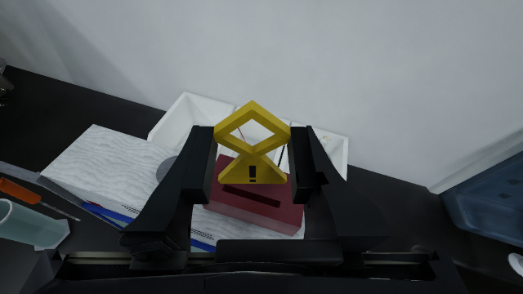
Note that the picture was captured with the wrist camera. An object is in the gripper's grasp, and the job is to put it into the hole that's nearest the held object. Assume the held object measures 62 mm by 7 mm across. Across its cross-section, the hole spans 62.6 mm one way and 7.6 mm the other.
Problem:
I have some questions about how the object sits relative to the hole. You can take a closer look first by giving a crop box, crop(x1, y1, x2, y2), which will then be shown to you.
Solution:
crop(170, 60, 360, 250)
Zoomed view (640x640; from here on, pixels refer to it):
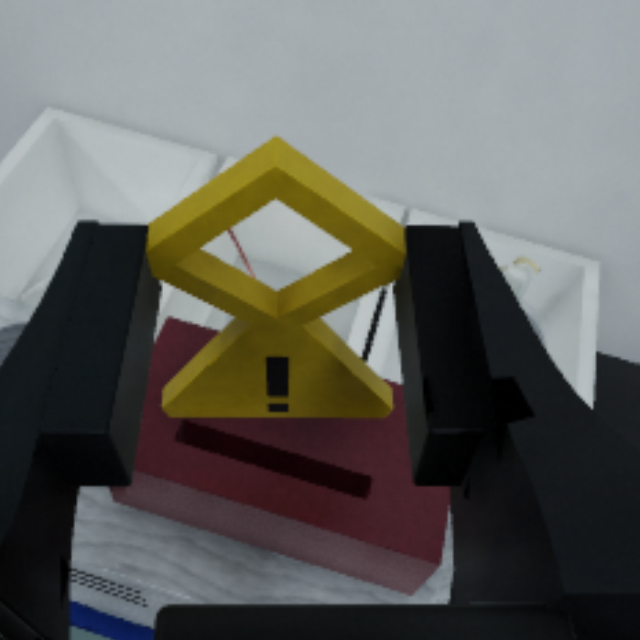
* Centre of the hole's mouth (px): (273, 458)
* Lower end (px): (278, 406)
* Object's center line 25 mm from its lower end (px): (277, 365)
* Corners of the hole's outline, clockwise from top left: (182, 419), (373, 477), (367, 500), (173, 440)
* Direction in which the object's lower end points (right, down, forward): [-0.03, 0.55, 0.84]
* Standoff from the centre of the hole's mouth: 30 mm
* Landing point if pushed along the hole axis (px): (272, 450)
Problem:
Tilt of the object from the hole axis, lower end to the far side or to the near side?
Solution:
Far side
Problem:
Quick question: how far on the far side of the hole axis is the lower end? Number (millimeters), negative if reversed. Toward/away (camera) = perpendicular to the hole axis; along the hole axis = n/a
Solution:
3
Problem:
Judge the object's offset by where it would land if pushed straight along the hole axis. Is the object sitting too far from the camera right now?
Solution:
Yes
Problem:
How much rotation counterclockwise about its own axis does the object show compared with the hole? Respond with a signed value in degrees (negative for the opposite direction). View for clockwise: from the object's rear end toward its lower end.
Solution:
16
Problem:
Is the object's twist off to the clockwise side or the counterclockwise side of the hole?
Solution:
counterclockwise
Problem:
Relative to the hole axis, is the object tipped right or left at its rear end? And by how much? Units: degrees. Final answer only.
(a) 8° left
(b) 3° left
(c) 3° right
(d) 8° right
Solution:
b
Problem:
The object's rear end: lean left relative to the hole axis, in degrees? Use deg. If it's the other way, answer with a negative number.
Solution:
3
